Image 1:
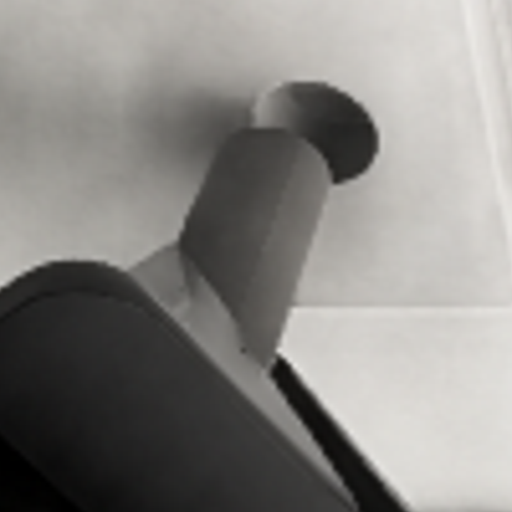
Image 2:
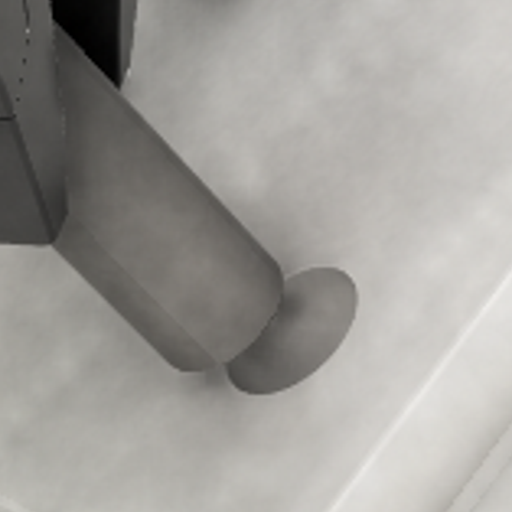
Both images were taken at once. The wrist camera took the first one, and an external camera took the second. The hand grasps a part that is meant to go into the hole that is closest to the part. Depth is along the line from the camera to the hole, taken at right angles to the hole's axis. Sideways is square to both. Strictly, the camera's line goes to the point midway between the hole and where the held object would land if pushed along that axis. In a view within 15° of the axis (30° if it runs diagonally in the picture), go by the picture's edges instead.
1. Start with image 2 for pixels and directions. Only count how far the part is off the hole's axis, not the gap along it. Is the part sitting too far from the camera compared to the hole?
Yes

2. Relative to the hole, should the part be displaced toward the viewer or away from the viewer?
Toward the viewer

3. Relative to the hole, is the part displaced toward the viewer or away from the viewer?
Away from the viewer

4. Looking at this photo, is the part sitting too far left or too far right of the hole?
It's sitting too far left.
